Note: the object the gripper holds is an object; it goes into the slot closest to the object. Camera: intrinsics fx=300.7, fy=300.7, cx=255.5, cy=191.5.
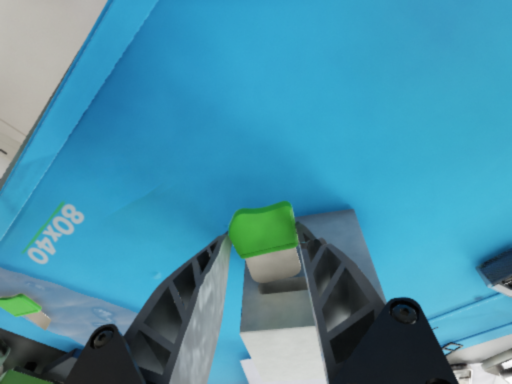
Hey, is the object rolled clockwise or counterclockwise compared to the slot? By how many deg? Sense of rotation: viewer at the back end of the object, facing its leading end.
6° counterclockwise

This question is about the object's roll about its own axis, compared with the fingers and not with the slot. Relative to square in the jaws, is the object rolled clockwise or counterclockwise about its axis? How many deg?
6° counterclockwise

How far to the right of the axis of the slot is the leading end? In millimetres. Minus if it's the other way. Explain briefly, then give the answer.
Leading end at [278, 279], slot at [288, 284]
Gap along the axis ≈ 0.5 mm
Pushed straight in, it lands at [278, 280]
Its miss has a component of 8.1 px left
Scale that way ≈ 2.0 px/mm
Offset = 8.1 / 2.0 = 4.0 mm
=> -4.0

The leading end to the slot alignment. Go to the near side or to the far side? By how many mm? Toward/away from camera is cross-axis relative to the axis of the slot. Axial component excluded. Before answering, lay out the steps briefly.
Leading end at [278, 279], slot at [288, 284]
Gap along the axis ≈ 0.5 mm
Pushed straight in, it lands at [278, 280]
Its miss has a component of 6.9 px to the far side
Scale that way ≈ 1.68 px/mm
Offset = 6.9 / 1.68 = 4.1 mm
=> 4.1 mm to the near side
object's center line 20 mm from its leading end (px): [270, 253]
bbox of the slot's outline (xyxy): [257, 274, 321, 295]
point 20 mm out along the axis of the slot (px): [281, 258]
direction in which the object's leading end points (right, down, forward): [0.24, 0.78, 0.58]
